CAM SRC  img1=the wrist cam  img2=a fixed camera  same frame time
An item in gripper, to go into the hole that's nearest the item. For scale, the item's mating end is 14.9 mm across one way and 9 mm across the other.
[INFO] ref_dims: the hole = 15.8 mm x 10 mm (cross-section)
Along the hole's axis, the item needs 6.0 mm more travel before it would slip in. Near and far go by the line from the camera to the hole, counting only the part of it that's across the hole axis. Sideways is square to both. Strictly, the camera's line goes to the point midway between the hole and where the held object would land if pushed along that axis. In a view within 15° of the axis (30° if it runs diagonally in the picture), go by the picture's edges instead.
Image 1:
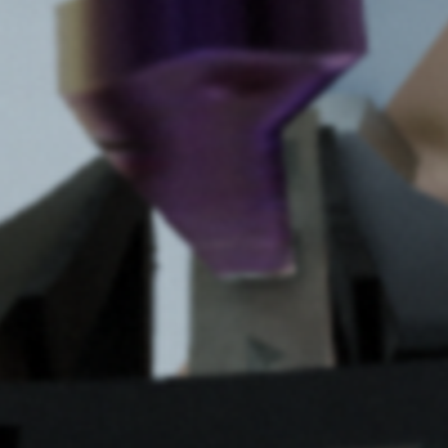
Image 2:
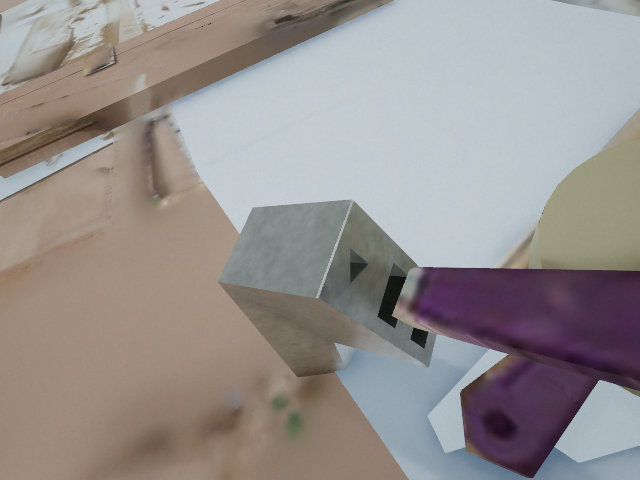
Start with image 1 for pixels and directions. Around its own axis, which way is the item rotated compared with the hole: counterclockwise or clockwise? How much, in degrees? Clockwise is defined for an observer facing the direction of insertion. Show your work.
Across its leading end, its midline runs from [218, 256] to [293, 250]
Matched to the hole, that would run from [218, 255] to [293, 251]
So it's rolled about 2° counterclockwise
Final answer: Counterclockwise, 2°

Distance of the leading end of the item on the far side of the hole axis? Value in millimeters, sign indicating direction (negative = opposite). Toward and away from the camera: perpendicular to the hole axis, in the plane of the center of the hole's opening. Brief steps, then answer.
Image 1: leading end at [255, 253], hole at [259, 257]
Image 2: leading end at [410, 297], hole at [394, 295]
Let g be the gap along the axis, d the offset away from image 1's camera, and s the offset to the right in image 1
s ≈ -0.3 mm
In image 1 it looks 1.0 mm out along the axis: 0.39 g + 0.92 d = 1.0
In image 2 it looks 4.3 mm out along the axis: 0.85 g + 0.52 d + 0.03 s = 4.3
Solving: g = 5.9 mm, d = -1.4 mm
Final answer: -1.4

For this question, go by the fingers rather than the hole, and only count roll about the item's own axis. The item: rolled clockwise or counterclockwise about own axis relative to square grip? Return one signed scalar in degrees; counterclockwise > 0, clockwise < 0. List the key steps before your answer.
Across its leading end, its midline runs from [218, 256] to [293, 250]
Square in the fingers, that would run from [218, 255] to [293, 250]
So it's rolled about 1° counterclockwise
Final answer: 1

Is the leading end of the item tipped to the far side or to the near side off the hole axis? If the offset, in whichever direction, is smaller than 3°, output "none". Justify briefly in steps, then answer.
Leading end at [255, 253]
50 mm back along its center line: [230, 196]
If it were straight, that would be at [201, 133]
The difference has a component of 65.7 px to the near side
At about 5.91 px/mm, that's 65.7 / 5.91 = 11.1 mm
Its rear end leans asin(11.1 / 50) = 13° that way, so its leading end points to the far side
Final answer: Far side
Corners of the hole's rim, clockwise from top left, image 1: [217, 236], [300, 229], [301, 278], [217, 284]
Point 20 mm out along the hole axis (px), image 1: [240, 216]
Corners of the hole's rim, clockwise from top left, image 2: [393, 262], [409, 277], [395, 328], [377, 316]
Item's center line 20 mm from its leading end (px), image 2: [480, 307]
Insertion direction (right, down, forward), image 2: [-0.73, -0.01, 0.69]
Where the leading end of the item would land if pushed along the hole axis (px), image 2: [391, 294]
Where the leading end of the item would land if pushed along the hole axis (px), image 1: [261, 264]
